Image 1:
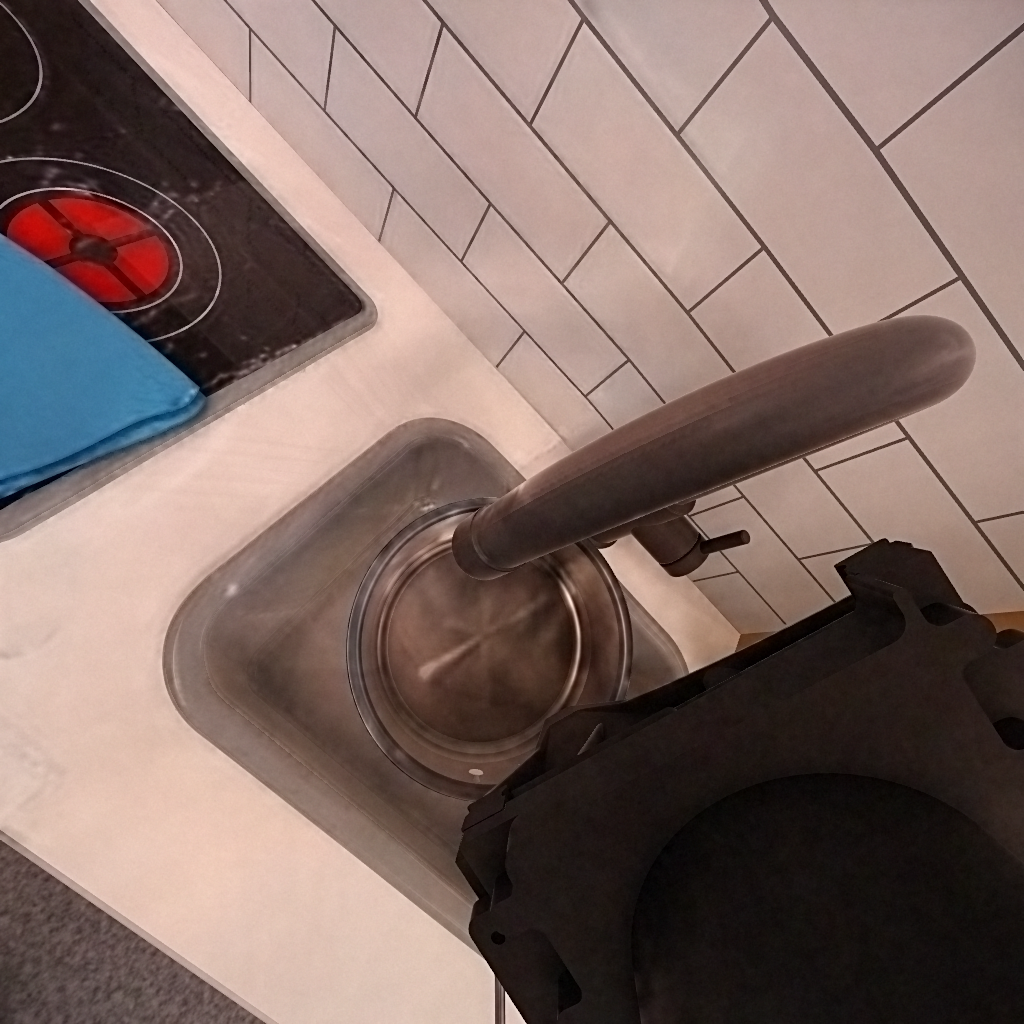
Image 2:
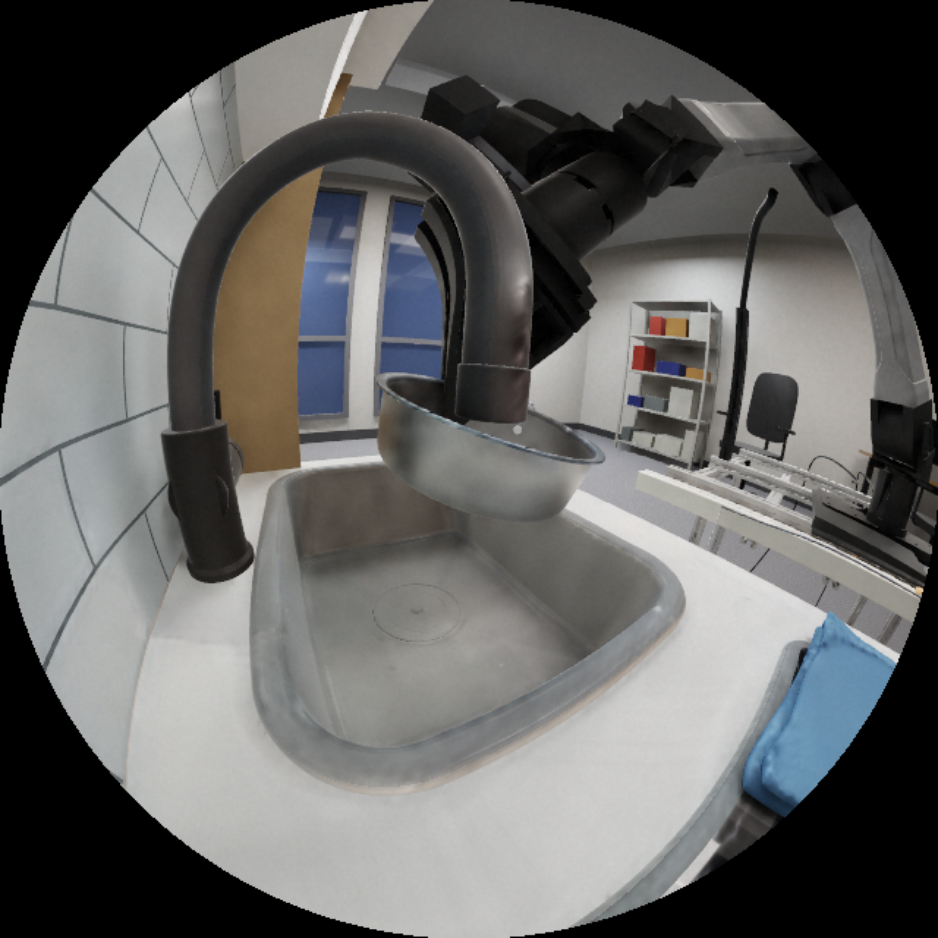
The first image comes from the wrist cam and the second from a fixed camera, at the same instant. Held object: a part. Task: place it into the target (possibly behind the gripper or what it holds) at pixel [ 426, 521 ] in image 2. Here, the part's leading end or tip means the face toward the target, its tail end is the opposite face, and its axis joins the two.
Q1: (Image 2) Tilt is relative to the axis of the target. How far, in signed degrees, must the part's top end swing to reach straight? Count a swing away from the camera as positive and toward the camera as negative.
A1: +4°

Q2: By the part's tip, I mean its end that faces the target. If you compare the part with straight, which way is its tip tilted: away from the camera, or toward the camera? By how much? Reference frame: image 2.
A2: Away from the camera, 4 degrees

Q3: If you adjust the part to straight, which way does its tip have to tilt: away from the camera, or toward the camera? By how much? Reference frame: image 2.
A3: Toward the camera, 4 degrees

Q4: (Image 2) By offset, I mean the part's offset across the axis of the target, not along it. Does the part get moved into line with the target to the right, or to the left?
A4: left

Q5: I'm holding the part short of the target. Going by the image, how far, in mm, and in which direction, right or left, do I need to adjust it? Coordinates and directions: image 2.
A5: 21.4 mm, left

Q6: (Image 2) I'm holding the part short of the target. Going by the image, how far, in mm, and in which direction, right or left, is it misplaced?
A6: 21.4 mm, right

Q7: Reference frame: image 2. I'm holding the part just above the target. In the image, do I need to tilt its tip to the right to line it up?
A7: Yes

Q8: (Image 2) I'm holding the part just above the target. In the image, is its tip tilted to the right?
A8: No

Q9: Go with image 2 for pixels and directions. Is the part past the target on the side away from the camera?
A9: No

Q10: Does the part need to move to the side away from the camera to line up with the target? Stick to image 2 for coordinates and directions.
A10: Yes
